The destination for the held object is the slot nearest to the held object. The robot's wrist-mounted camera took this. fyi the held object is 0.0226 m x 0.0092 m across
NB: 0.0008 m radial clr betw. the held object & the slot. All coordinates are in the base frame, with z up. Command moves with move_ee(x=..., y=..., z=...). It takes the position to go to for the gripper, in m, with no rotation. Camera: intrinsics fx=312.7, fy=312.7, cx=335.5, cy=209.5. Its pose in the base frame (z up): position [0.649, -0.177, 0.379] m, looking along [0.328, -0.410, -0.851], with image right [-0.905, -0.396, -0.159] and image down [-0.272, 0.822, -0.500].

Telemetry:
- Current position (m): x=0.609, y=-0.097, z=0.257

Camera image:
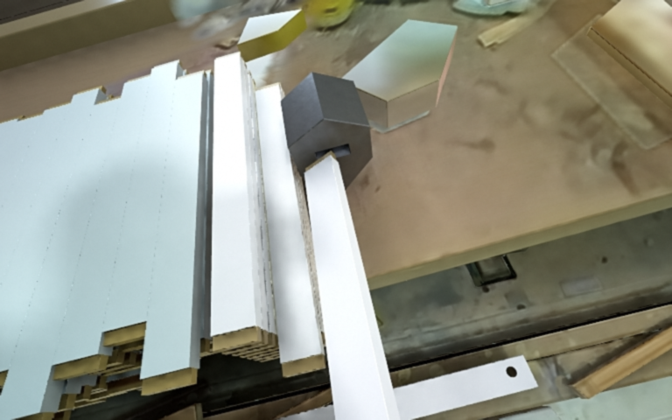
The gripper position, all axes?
x=0.609, y=-0.097, z=0.257
